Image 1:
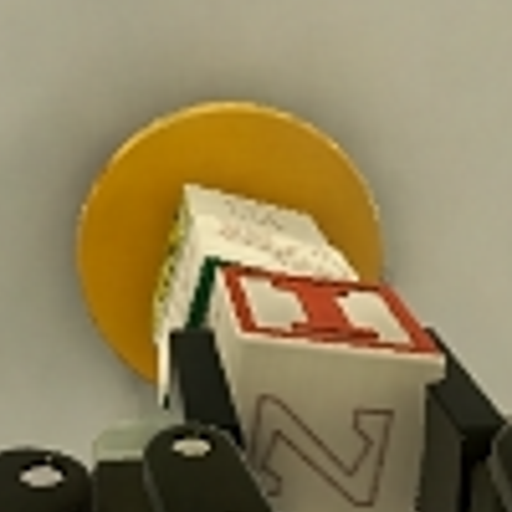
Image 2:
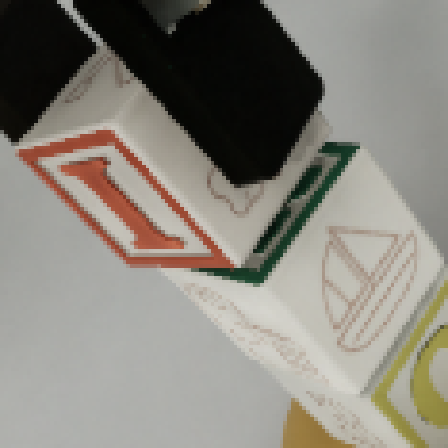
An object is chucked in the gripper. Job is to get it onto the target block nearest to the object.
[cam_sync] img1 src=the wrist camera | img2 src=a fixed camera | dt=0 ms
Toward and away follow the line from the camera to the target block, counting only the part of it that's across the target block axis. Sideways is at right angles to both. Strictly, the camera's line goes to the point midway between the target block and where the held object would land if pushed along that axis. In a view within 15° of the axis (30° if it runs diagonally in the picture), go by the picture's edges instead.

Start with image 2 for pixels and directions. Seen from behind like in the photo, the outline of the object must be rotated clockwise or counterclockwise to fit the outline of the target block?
clockwise
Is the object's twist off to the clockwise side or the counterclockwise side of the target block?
counterclockwise
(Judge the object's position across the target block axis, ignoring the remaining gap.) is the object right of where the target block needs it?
no
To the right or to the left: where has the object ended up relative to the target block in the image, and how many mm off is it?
To the left, 3 mm
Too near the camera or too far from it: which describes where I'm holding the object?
Too far from it.
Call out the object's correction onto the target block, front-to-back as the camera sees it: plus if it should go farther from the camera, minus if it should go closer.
-3 mm
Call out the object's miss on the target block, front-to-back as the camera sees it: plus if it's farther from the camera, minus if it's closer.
+3 mm
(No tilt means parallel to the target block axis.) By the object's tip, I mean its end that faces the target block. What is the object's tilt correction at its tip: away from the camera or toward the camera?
The tip needs 3° away from the camera.
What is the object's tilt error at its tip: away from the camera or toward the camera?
The tip is off by 3° toward the camera.
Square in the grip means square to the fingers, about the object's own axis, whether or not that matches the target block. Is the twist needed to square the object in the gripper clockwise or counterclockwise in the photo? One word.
counterclockwise
